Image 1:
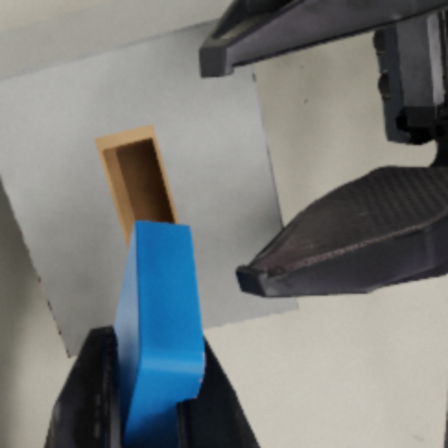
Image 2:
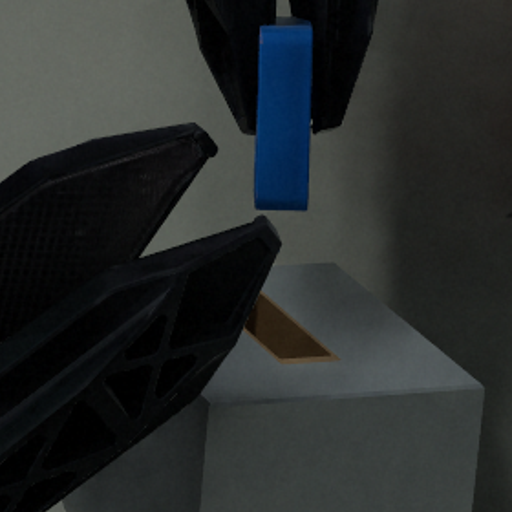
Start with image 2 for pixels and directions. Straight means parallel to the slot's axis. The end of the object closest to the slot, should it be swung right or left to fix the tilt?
It should be swung left.
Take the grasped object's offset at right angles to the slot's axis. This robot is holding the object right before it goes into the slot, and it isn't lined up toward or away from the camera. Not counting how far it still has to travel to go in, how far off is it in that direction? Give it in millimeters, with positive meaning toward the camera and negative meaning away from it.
-2.3 mm
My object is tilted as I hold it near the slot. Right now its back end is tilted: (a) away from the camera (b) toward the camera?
a
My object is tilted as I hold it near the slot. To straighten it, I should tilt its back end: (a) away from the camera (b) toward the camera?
b
